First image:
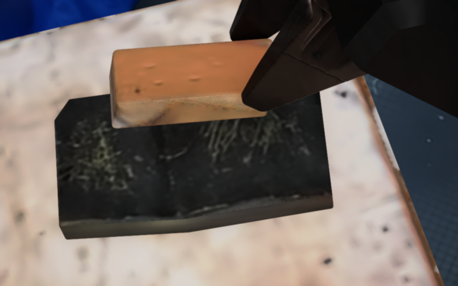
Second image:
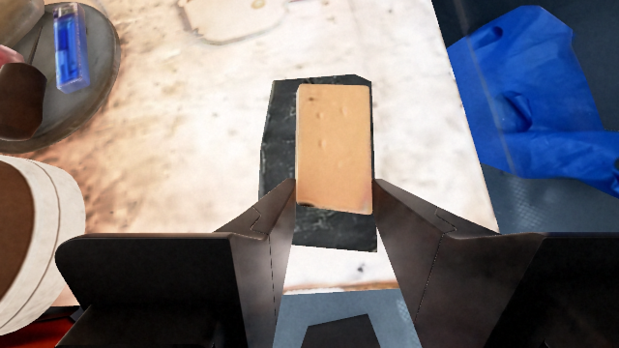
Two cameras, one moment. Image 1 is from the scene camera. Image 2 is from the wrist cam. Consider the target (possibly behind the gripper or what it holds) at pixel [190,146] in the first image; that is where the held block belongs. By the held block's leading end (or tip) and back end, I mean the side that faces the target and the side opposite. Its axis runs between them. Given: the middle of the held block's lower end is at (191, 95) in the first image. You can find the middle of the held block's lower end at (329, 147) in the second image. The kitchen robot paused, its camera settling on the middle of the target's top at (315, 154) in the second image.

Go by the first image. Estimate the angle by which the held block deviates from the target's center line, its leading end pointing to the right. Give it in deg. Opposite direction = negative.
-6

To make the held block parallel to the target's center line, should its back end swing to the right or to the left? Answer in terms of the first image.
Left

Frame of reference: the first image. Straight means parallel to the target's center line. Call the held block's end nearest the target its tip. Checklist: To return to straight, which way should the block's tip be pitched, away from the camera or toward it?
The tip should be pitched 10° away from the camera.

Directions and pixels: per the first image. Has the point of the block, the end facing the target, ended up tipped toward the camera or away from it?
Toward the camera

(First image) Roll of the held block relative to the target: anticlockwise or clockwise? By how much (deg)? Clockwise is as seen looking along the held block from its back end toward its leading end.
1 degree anticlockwise

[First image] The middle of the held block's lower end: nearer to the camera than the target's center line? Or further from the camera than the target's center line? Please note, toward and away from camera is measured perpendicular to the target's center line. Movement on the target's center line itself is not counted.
Further

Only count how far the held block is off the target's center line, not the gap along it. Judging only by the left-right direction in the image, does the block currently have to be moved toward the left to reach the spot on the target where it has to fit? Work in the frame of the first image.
Yes

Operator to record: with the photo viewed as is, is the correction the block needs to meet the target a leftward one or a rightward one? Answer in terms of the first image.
Leftward
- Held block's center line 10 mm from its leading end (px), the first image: (190, 74)
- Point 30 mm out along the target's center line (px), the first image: (180, 96)
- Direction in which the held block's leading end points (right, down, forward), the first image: [0.02, 0.77, 0.64]
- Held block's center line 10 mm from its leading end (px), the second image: (332, 142)
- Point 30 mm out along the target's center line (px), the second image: (309, 133)
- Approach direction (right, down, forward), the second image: [0.11, 0.25, 0.96]
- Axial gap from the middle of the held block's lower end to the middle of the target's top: 19.7 mm
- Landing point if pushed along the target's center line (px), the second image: (330, 159)
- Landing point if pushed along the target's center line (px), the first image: (197, 128)
